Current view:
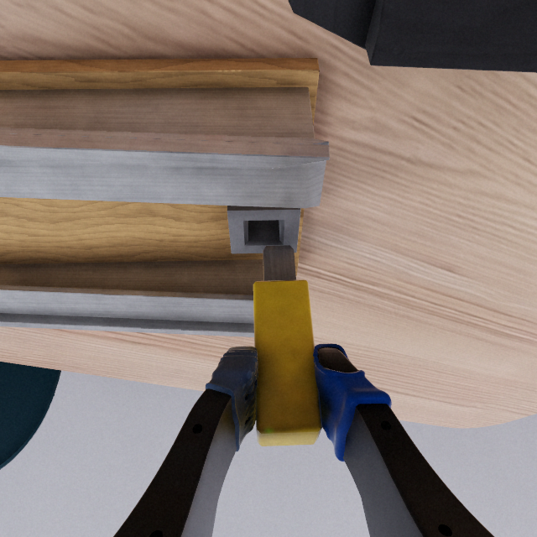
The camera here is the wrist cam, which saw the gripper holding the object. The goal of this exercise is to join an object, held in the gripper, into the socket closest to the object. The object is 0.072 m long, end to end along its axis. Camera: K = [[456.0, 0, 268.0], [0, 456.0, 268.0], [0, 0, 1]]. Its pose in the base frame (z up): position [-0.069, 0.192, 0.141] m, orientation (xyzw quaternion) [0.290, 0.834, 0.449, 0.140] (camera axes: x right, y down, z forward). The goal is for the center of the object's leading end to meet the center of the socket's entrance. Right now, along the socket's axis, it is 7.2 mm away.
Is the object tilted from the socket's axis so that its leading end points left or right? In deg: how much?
Left, 1°
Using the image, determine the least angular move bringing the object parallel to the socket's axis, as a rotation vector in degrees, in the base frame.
[1, 0, 0]
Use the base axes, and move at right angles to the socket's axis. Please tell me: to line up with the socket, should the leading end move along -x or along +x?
+x
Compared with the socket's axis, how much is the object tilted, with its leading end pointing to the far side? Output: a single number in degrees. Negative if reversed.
-1
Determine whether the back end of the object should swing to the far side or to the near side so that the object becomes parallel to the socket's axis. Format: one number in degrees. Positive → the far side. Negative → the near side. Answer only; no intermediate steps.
-1
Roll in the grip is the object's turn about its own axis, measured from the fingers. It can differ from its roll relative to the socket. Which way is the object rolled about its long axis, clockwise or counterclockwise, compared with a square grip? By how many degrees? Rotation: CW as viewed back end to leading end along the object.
0°
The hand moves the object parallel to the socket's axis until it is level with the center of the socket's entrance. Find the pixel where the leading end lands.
[277, 237]
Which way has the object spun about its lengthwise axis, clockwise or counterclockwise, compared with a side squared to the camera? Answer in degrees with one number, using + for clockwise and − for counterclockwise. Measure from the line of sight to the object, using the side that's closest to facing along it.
3
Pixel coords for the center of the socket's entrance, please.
[264, 233]
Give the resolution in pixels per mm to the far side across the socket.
1.5
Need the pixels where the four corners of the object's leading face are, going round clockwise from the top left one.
[264, 244], [291, 243], [290, 259], [264, 260]
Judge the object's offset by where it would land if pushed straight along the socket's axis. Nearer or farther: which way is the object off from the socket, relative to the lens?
Farther
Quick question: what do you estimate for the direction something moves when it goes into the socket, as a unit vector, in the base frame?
[0.00, 0.00, -1.00]
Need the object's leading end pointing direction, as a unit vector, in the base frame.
[0.00, -0.02, -1.00]
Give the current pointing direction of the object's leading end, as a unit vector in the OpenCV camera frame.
[-0.04, -0.84, 0.54]
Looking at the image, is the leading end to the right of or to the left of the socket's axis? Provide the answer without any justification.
Right
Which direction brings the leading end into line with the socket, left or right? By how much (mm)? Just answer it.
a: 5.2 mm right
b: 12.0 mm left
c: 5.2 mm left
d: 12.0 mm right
c
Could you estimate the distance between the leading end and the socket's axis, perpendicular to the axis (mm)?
6.2 mm
